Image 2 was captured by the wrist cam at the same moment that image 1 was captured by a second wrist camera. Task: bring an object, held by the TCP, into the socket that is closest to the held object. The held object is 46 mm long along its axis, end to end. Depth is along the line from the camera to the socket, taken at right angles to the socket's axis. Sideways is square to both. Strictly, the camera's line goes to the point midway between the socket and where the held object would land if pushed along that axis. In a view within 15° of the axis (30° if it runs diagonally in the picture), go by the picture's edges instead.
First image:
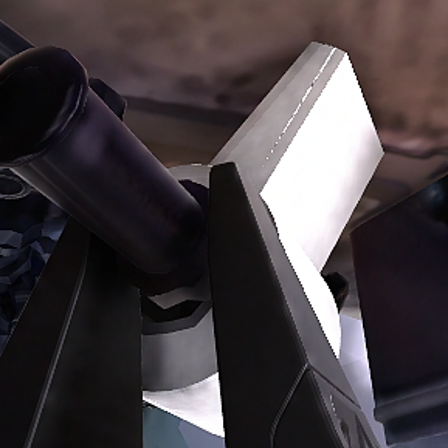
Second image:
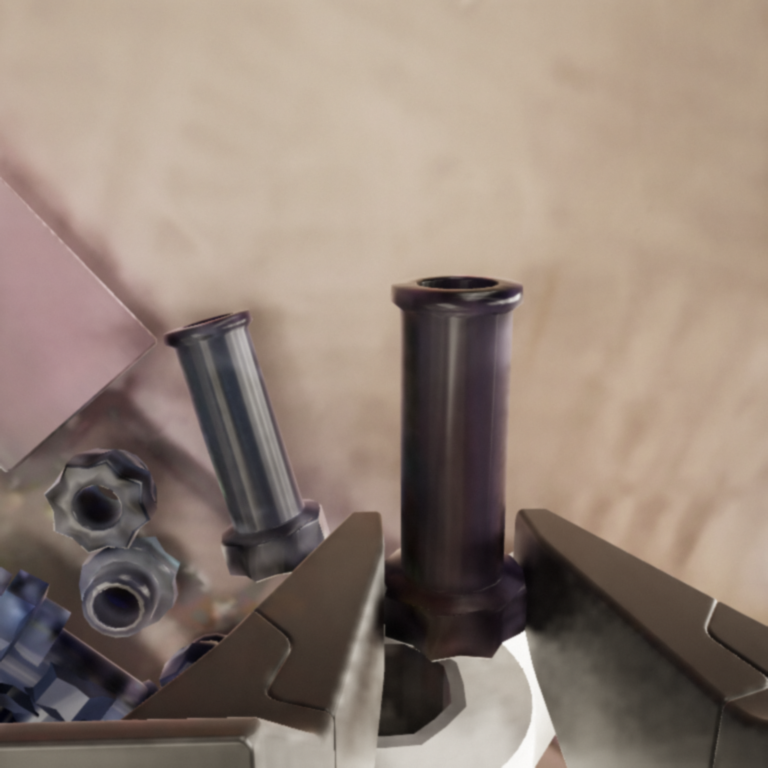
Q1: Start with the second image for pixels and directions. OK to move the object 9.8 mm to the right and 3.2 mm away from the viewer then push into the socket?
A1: Not yet. That move goes the wrong way. Move the object 9.8 mm to the left and 3.2 mm away from the viewer. Then slide it straight in.
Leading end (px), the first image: [187, 251]
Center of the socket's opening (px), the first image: [169, 267]
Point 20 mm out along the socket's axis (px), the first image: [117, 223]
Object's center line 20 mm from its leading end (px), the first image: [128, 198]
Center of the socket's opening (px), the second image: [379, 685]
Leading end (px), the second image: [451, 620]
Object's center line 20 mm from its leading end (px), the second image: [453, 484]
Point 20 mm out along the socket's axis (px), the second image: [380, 562]
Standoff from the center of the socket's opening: 13.3 mm
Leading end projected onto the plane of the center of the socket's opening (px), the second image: [448, 703]
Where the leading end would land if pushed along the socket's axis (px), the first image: [217, 279]
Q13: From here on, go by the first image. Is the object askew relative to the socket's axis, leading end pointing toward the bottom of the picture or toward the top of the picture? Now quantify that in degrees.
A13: 1° up
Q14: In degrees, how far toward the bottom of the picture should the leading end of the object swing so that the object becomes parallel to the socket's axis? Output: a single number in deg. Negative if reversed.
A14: 1
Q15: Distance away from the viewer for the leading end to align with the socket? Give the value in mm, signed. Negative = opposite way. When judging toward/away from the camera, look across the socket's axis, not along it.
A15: 9.5
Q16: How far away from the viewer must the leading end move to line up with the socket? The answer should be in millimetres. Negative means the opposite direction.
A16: 9.5
